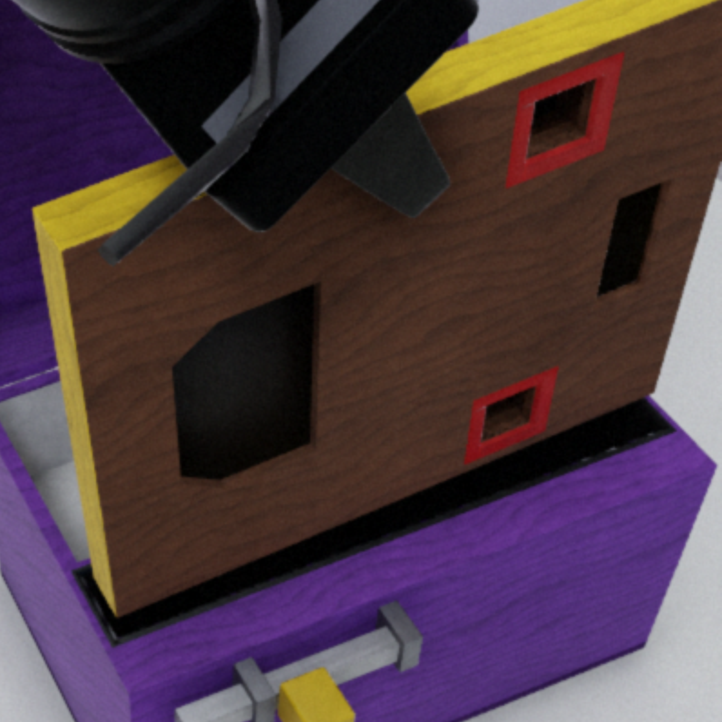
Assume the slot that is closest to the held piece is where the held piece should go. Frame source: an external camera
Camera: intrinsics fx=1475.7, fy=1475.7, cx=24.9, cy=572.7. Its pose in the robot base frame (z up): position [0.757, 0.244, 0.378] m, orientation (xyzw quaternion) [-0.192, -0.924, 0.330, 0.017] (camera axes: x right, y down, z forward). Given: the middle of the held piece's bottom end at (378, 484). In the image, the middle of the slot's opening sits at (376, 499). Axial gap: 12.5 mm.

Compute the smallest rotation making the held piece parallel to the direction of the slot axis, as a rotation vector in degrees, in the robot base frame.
[0, -3, 0]
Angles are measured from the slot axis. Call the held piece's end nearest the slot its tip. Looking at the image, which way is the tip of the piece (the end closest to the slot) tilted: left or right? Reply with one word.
right
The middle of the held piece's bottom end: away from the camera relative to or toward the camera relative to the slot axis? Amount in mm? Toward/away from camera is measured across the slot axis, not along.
Toward, 5.4 mm
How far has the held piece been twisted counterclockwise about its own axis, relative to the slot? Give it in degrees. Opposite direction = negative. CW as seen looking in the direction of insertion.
1
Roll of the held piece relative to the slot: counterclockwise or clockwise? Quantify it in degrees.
Counterclockwise, 1°
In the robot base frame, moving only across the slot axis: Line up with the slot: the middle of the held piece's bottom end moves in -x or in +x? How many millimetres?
-x, 3.2 mm
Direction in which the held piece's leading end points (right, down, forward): [0.14, 0.60, 0.79]
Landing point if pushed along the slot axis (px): (374, 512)
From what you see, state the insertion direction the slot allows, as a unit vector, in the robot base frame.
[0.00, 0.00, -1.00]
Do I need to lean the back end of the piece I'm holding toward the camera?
No.
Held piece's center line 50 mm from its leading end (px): (388, 358)
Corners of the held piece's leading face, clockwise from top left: (93, 577), (621, 359), (655, 393), (117, 619)
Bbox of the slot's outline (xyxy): [76, 371, 669, 640]
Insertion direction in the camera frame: [0.10, 0.62, 0.78]
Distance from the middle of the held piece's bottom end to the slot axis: 5.4 mm
